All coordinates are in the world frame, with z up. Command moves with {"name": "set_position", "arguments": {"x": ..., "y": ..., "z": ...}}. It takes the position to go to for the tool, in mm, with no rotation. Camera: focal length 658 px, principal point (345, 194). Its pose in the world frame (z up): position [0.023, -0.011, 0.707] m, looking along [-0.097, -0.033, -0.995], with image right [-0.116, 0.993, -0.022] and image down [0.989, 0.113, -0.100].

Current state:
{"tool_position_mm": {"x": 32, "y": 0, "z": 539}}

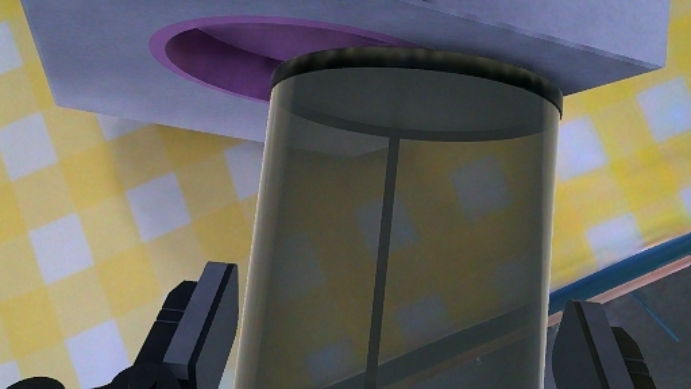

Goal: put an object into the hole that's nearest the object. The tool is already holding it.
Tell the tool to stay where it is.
{"name": "set_position", "arguments": {"x": 32, "y": 0, "z": 539}}
